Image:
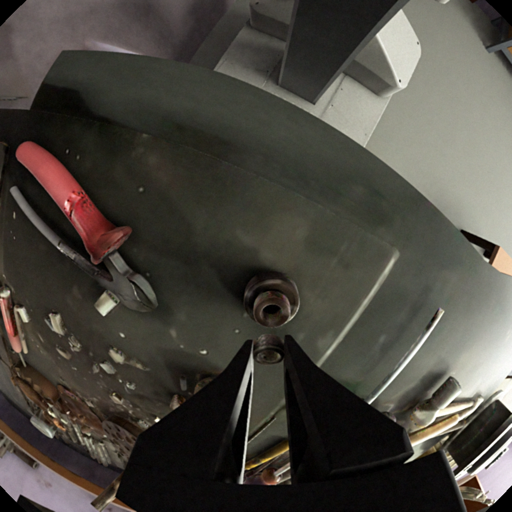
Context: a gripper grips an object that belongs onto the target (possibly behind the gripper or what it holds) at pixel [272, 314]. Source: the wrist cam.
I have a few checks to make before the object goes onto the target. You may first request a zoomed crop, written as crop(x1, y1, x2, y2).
crop(210, 270, 320, 380)
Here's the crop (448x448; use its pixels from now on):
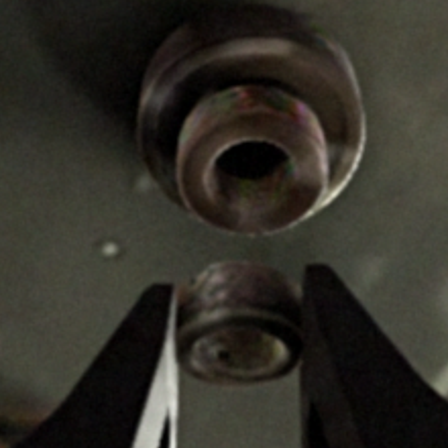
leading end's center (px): x=238, y=297
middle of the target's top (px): x=253, y=179
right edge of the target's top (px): x=329, y=174
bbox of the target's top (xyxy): [177, 115, 329, 238]
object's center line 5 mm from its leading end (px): x=238, y=329
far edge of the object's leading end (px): x=240, y=334
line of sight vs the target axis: 34°
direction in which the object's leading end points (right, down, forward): [0.04, -0.53, 0.85]
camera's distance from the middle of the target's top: 12.1 cm
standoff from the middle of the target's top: 9.4 mm
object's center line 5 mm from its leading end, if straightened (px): x=239, y=324
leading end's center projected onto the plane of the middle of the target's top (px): x=237, y=250
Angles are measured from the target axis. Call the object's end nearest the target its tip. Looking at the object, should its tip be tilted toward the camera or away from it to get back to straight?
away
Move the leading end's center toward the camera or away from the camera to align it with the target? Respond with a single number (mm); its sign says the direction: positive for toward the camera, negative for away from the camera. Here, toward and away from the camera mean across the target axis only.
11.3
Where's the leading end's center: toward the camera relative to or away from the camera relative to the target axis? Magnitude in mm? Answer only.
away, 11.3 mm
